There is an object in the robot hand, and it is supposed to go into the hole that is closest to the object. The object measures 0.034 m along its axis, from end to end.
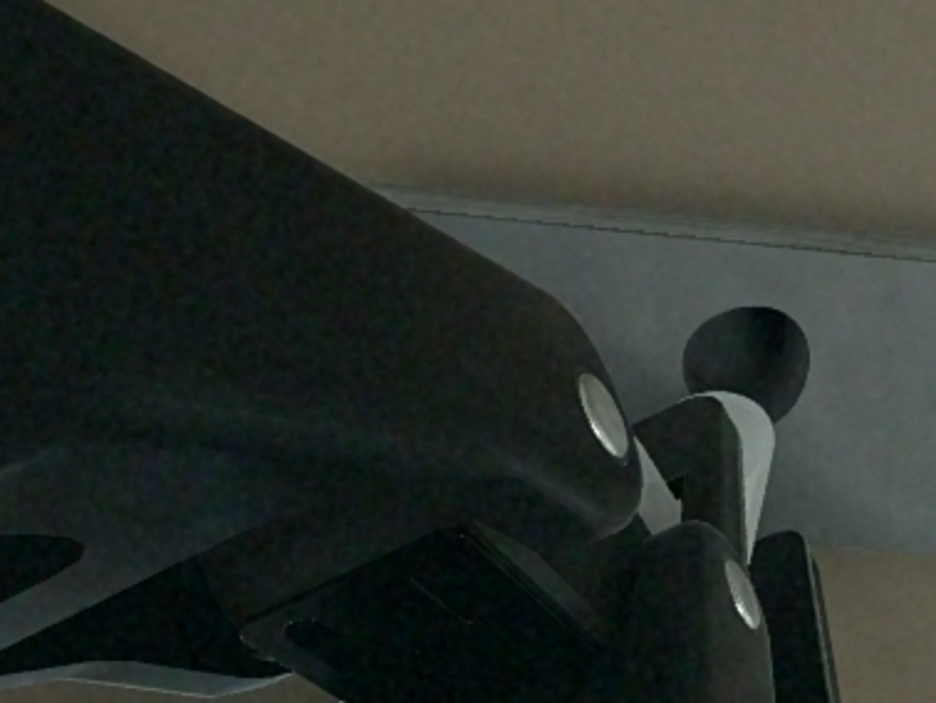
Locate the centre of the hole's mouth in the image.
[747, 368]
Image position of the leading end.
[718, 441]
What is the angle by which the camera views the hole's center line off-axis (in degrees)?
16.0
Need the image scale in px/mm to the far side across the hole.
7.0
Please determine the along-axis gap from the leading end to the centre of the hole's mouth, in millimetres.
3.4
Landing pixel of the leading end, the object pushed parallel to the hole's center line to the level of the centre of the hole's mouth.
[716, 433]
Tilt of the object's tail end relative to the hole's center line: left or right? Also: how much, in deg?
15.0 deg left
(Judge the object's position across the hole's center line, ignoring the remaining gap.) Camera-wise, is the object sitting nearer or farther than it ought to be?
farther
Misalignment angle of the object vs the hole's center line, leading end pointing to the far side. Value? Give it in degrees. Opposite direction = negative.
-4.8
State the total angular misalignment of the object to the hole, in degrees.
15.7
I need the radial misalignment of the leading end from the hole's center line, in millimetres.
10.4
